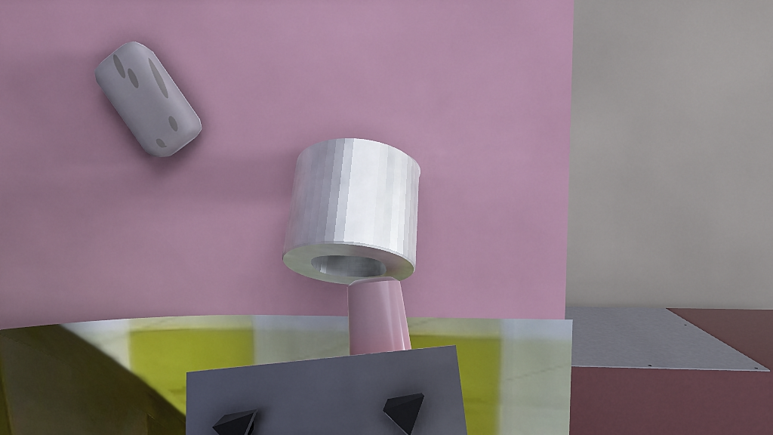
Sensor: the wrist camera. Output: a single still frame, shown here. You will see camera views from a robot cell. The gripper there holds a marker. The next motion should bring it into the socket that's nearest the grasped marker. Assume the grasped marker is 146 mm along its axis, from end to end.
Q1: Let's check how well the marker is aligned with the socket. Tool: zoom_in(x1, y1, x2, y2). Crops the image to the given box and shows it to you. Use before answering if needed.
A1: zoom_in(240, 190, 450, 400)
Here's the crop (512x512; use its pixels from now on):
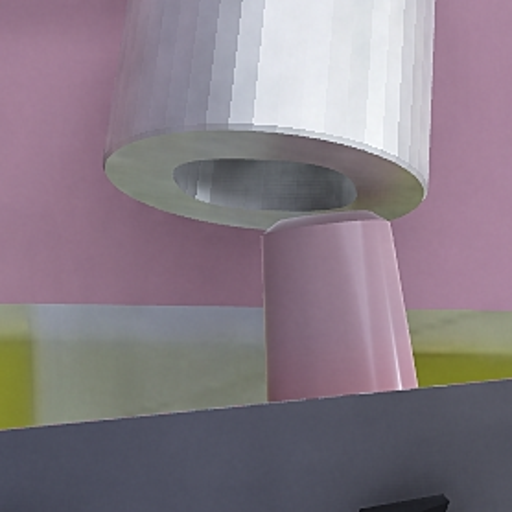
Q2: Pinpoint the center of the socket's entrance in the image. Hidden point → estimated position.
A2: [265, 186]
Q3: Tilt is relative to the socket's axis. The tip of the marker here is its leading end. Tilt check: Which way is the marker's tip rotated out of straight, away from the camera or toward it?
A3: The tip is rotated 9° toward the camera.
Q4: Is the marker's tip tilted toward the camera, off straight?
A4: Yes.
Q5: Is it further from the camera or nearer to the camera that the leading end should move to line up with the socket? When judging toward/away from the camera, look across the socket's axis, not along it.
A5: Nearer
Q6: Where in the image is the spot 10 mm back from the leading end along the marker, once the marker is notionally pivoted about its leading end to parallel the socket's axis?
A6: [318, 298]
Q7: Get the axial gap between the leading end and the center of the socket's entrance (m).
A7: 0.0028
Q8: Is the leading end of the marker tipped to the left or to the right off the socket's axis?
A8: Left
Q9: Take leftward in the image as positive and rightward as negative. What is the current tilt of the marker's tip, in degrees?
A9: 10°
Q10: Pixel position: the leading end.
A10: [324, 218]
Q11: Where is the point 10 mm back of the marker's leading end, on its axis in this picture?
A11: [333, 300]
